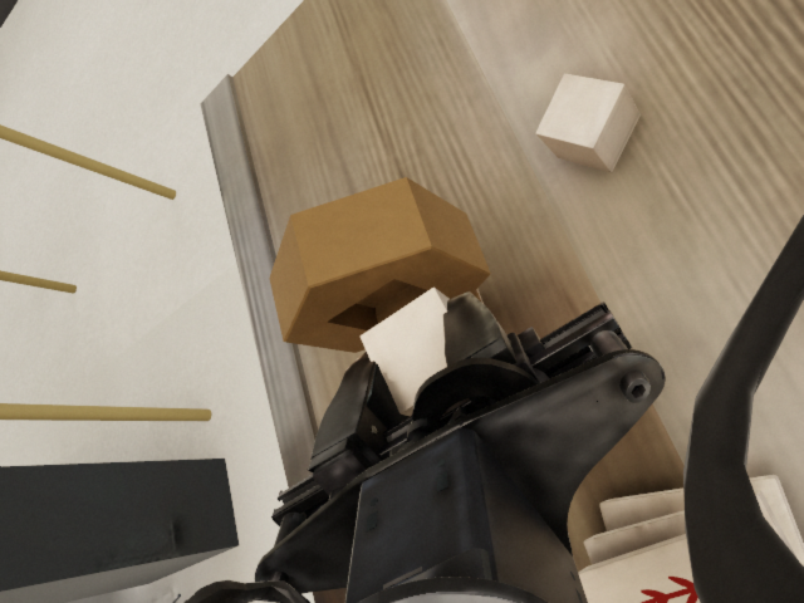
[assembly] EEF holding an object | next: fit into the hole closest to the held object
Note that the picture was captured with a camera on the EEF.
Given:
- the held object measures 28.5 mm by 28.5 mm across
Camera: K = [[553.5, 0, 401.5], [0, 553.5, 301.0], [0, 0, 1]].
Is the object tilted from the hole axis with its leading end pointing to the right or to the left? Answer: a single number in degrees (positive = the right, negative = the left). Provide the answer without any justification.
-8

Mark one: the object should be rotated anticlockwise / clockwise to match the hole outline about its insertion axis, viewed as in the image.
anticlockwise

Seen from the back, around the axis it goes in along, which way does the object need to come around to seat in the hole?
Counterclockwise

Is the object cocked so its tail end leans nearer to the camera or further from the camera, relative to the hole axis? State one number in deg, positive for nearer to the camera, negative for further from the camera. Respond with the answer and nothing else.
4

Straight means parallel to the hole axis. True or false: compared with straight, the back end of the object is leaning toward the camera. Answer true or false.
true

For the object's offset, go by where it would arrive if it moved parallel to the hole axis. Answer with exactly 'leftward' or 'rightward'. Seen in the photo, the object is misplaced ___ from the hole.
rightward

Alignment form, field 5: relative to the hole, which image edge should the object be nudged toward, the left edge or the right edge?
Left edge

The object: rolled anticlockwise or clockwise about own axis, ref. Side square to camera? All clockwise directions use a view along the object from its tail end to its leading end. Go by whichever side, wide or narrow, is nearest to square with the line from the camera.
Anticlockwise

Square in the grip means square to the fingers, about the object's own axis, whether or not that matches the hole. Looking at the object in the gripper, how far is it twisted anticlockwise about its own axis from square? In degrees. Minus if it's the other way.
0

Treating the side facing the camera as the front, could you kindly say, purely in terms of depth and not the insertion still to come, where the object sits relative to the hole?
In front of it

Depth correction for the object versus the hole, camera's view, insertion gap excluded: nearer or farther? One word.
farther

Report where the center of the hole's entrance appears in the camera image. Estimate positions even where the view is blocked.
(387, 308)

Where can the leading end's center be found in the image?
(414, 322)

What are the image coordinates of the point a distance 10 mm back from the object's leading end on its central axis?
(427, 348)

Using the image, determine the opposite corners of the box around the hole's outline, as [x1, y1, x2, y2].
[326, 278, 445, 333]

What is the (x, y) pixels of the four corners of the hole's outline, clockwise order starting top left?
(326, 322), (394, 278), (445, 296), (381, 333)

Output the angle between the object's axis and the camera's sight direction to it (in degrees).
66

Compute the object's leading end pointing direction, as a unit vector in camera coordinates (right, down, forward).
[-0.40, -0.80, 0.45]

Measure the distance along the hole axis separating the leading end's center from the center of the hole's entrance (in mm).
13.6

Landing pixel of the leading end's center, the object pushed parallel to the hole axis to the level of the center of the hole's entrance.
(403, 287)

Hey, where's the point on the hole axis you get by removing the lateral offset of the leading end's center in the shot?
(398, 342)

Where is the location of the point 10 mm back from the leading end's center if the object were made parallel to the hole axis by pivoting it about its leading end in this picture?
(424, 350)
